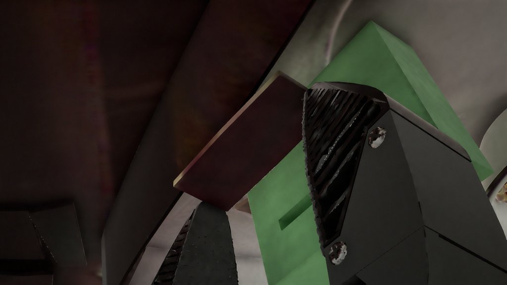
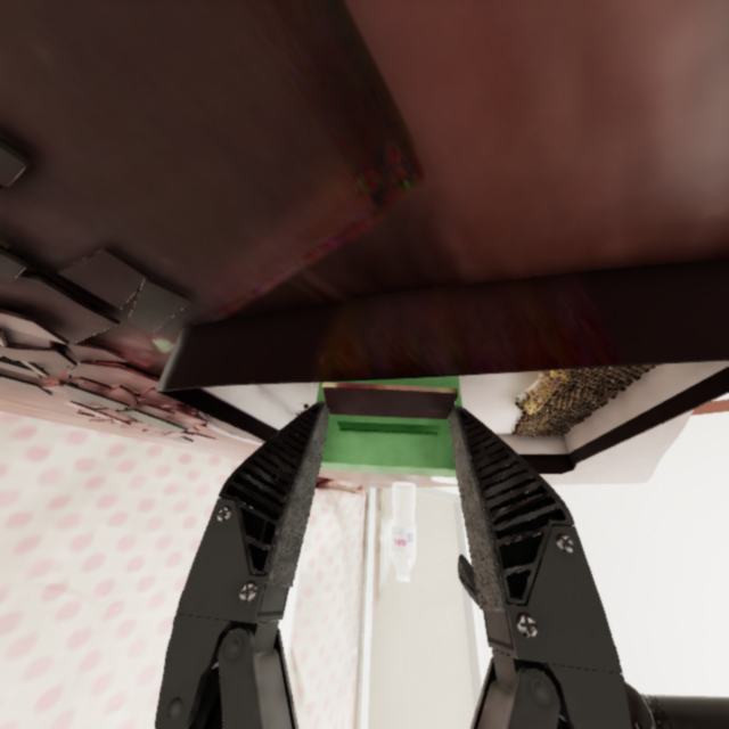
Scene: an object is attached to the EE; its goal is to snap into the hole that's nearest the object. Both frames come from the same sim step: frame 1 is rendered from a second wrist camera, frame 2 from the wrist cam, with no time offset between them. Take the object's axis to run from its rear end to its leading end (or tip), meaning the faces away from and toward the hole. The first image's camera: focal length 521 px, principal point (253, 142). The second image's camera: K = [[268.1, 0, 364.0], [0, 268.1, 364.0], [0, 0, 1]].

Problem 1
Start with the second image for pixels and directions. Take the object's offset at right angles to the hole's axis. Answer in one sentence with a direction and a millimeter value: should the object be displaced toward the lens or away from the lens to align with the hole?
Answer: It should be displaced 2.3 mm away from the lens.
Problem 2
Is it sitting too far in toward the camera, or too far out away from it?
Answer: Too far in toward the camera
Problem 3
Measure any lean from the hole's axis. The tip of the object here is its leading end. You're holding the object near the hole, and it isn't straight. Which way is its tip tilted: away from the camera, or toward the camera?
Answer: toward
